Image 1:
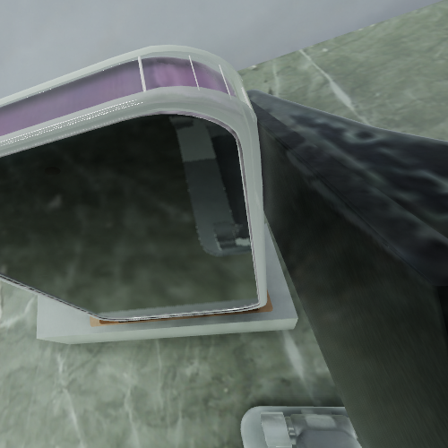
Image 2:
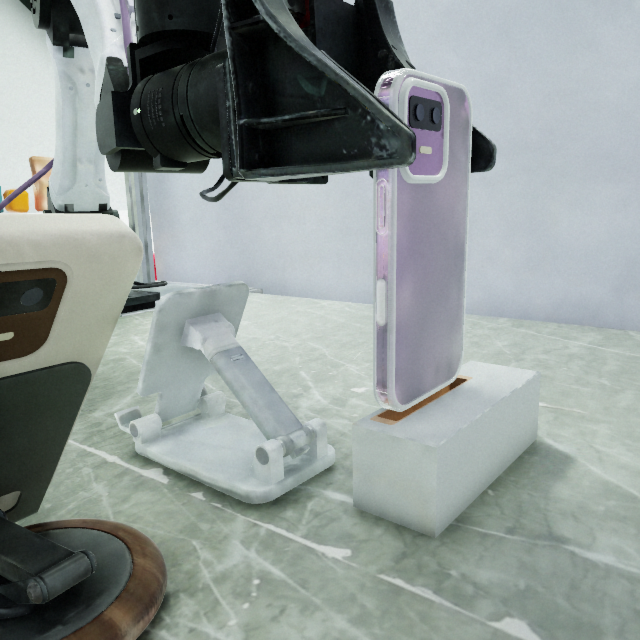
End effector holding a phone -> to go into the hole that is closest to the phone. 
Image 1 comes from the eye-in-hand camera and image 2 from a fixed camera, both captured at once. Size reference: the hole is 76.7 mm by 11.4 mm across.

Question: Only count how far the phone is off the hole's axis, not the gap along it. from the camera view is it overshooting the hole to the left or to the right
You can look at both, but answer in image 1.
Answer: to the right
